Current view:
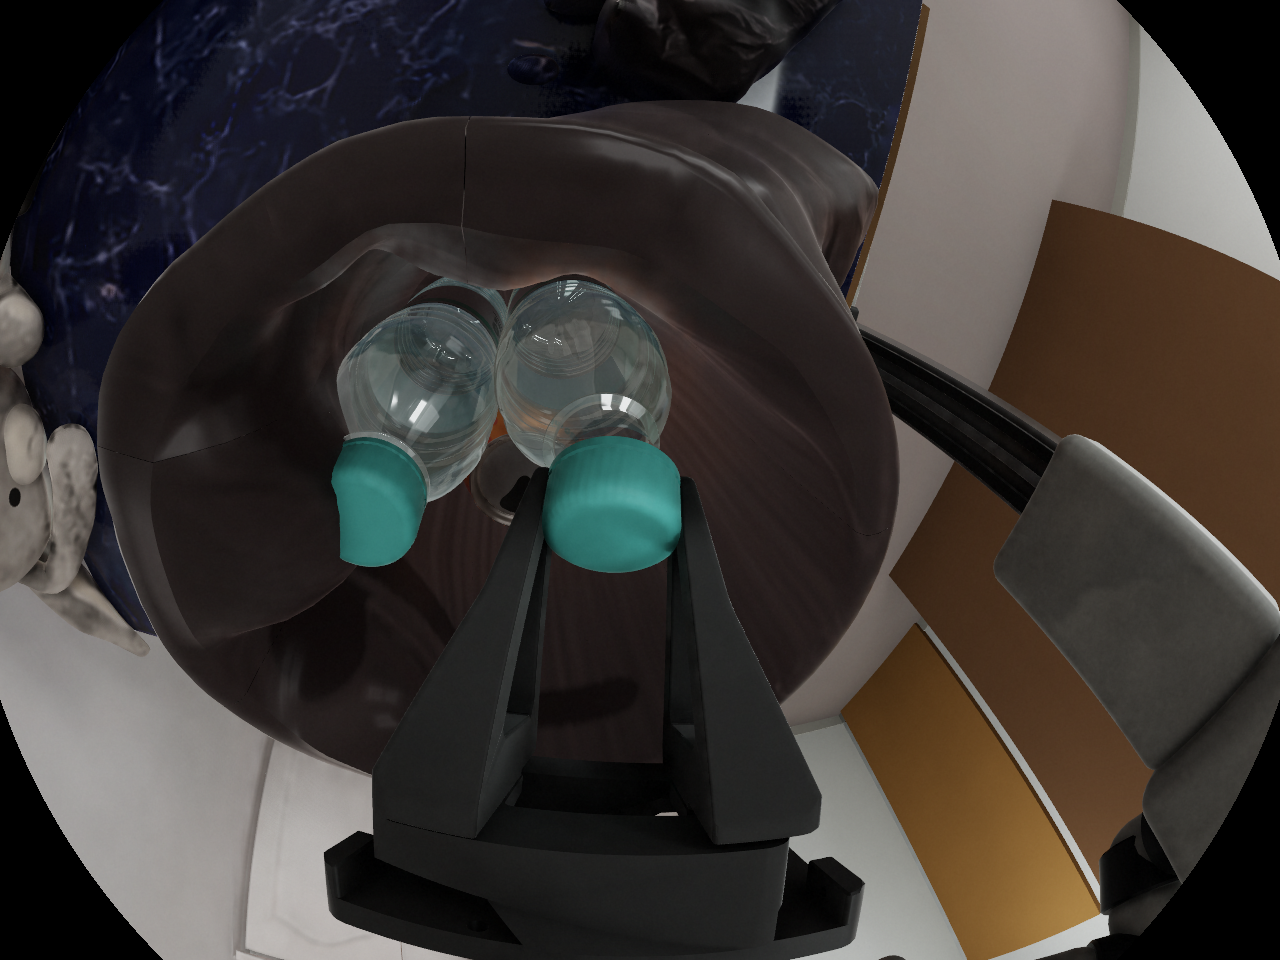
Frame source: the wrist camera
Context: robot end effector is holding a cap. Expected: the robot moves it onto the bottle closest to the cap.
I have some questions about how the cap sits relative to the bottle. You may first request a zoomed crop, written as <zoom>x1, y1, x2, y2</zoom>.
<zoom>470, 330, 730, 590</zoom>
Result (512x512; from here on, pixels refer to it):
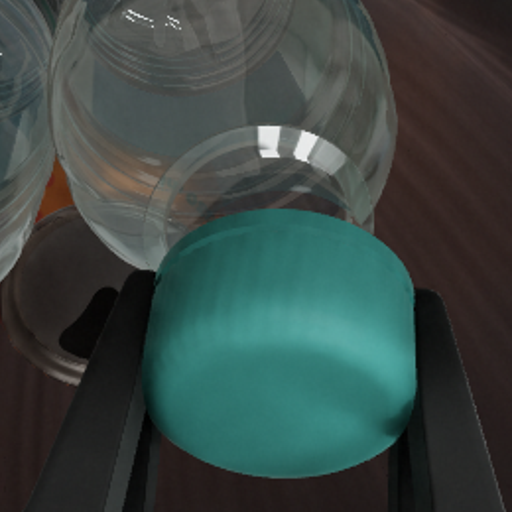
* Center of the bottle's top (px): (260, 236)
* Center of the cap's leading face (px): (283, 301)
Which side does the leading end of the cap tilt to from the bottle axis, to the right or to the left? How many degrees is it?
16° right
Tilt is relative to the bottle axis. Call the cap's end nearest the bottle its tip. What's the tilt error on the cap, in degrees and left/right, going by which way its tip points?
16° right
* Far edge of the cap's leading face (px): (315, 376)
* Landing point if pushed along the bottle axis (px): (262, 233)
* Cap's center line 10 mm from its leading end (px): (279, 368)
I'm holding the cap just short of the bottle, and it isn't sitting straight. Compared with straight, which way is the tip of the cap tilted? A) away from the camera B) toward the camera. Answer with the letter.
B
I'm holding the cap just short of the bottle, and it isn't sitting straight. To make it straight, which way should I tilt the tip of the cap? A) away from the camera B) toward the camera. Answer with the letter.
A
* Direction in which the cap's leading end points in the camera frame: [0.01, -0.76, 0.65]
